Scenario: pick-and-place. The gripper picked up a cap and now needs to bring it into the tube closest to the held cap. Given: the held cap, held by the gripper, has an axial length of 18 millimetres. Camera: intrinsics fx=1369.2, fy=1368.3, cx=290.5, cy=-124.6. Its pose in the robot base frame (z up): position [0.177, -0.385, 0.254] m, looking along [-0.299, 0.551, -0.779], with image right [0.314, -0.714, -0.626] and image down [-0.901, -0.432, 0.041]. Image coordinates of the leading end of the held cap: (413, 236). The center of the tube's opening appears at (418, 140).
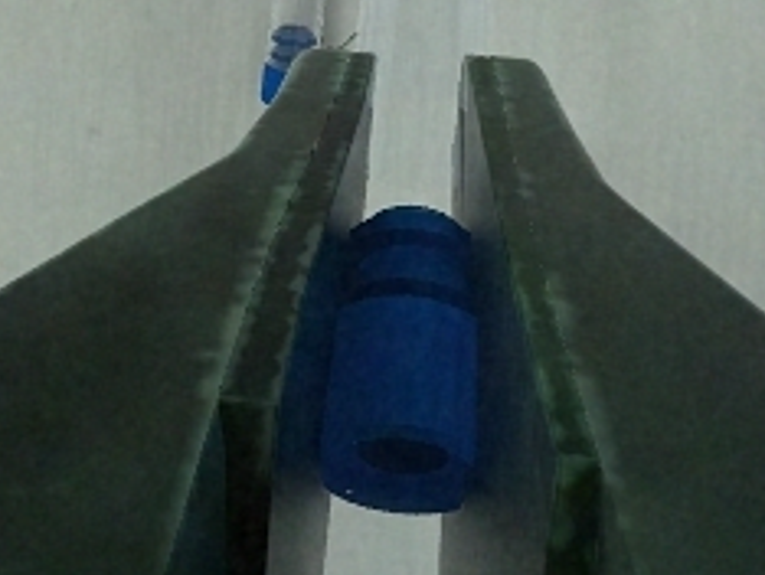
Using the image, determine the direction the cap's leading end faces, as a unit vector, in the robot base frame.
[0.40, 0.62, -0.68]
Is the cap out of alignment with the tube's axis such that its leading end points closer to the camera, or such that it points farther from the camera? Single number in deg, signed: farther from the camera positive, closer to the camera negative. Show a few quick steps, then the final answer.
Leading end at (413, 236)
10 mm back along its center line: (407, 360)
If it were straight, that would be at (405, 352)
The difference has a component of 7.7 px farther from the camera
At about 8.86 px/mm, that's 7.7 / 8.86 = 0.9 mm
Its rear end leans asin(0.9 / 10) = 5° that way, so its leading end points closer to the camera
Final answer: -5
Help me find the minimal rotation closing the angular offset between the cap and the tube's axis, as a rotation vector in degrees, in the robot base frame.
[-2, 4, 2]
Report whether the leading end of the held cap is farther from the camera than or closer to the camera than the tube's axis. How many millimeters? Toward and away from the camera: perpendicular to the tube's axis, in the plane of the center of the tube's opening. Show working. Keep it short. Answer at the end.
Leading end at (413, 236), tube at (418, 140)
Gap along the axis ≈ 9.9 mm
Pushed straight in, it lands at (420, 137)
Its miss has a component of 3.6 px closer to the camera
Scale that way ≈ 8.74 px/mm
Offset = 3.6 / 8.74 = 0.4 mm
Final answer: 0.4 mm closer
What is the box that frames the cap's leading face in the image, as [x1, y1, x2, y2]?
[345, 194, 482, 275]
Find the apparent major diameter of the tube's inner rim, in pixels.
129
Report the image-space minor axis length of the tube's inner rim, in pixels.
89
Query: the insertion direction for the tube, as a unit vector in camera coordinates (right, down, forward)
[0.13, -0.58, 0.80]
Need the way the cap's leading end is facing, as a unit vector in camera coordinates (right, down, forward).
[0.11, -0.65, 0.75]
